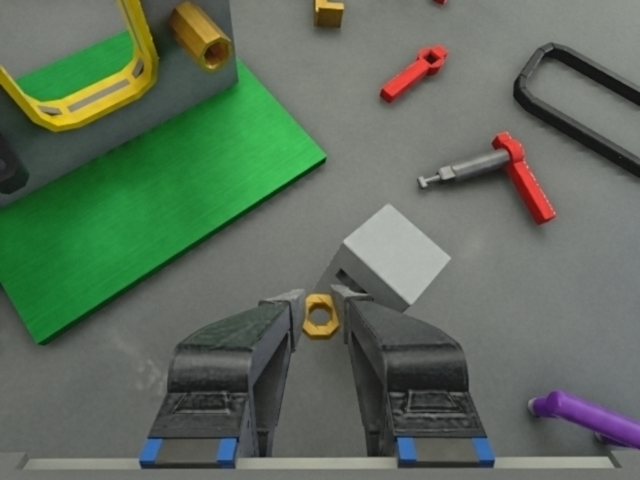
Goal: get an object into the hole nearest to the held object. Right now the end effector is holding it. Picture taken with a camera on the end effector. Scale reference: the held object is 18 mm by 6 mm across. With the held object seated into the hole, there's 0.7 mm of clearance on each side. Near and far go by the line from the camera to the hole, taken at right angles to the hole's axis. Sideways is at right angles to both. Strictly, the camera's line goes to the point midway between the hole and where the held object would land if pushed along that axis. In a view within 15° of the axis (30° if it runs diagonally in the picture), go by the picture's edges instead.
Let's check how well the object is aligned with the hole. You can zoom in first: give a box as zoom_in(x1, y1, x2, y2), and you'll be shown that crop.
zoom_in(280, 240, 400, 360)
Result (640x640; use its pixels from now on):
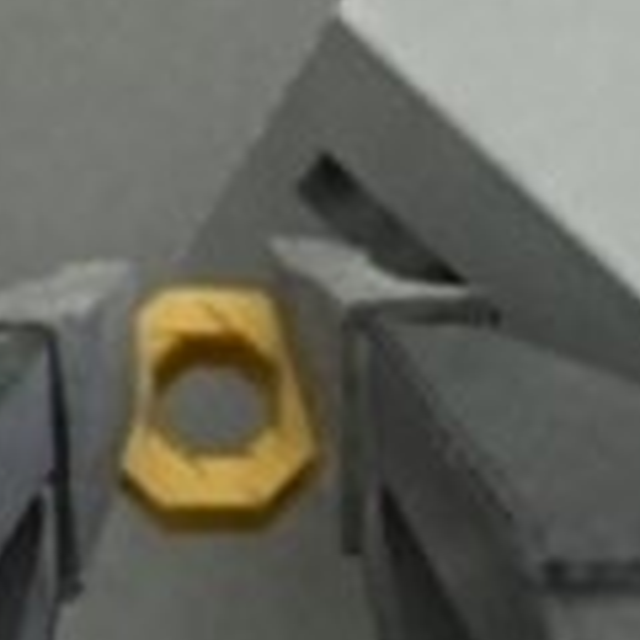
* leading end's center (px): [291, 333]
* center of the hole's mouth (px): [394, 252]
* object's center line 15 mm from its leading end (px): [157, 462]
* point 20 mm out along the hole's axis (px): [239, 402]
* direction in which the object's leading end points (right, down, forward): [0.70, -0.60, 0.39]
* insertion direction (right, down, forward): [0.63, -0.50, 0.59]
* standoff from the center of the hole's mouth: 10.5 mm
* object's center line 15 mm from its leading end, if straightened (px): [169, 450]
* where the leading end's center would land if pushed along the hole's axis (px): [369, 258]
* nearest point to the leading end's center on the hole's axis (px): [316, 328]

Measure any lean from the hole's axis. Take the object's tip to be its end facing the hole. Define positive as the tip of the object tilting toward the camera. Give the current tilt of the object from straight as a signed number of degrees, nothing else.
13

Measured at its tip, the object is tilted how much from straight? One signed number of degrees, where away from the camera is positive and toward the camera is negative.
-13°

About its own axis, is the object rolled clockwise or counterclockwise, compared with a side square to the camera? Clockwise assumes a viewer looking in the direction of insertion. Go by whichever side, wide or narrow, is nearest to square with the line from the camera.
counterclockwise

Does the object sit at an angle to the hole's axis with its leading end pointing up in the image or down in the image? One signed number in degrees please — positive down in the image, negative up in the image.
0

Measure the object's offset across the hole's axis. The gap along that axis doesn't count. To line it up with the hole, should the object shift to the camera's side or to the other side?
the camera's side

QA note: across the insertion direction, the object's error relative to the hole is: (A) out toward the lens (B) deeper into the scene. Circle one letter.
B

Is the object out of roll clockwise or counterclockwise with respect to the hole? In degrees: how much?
counterclockwise, 12 deg
